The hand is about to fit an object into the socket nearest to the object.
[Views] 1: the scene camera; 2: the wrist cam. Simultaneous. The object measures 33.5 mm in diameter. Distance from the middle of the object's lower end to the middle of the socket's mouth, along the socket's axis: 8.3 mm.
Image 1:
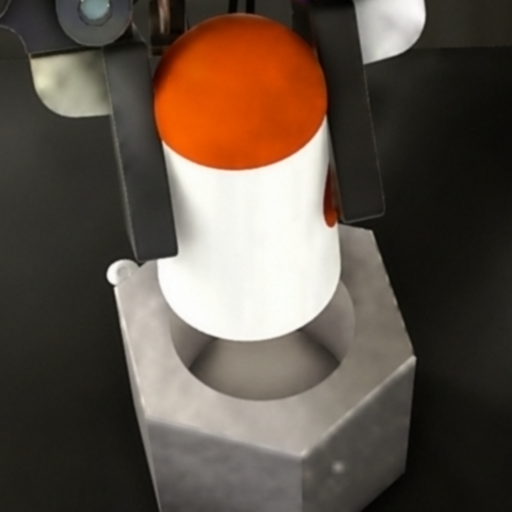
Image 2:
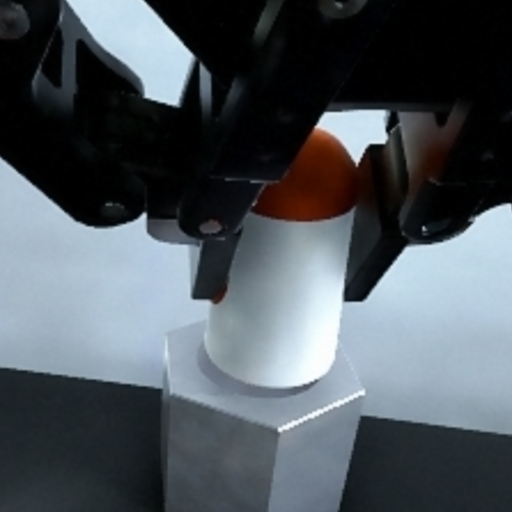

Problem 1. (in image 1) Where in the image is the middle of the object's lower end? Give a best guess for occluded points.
(249, 269)
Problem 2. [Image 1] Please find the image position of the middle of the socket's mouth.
(261, 320)
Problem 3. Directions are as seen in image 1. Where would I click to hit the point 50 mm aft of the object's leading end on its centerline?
(237, 81)
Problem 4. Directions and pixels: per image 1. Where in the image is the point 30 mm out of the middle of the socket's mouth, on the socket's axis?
(257, 228)
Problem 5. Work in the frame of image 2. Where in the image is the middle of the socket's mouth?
(258, 359)
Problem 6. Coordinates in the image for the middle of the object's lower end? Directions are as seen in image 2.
(268, 347)
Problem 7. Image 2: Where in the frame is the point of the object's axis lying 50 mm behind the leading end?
(293, 168)
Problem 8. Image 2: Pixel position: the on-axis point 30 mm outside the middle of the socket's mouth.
(270, 262)
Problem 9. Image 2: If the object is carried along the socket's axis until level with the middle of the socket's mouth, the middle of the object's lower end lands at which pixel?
(265, 372)
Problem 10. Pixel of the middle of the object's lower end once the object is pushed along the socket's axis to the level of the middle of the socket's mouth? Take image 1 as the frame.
(250, 293)
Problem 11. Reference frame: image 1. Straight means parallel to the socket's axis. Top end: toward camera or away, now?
away
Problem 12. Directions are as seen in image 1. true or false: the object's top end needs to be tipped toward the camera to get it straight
true
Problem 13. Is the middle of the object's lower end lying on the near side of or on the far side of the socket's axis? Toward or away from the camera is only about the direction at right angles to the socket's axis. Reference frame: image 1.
far side
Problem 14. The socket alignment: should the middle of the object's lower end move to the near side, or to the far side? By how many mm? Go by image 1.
near side, 6.0 mm
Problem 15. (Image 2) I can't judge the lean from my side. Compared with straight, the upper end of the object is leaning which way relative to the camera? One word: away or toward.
toward
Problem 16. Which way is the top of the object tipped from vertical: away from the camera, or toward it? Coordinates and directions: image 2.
toward
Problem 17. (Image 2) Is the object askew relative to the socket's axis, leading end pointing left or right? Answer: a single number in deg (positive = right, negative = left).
-1
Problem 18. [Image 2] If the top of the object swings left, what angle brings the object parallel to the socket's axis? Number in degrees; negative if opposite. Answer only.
1
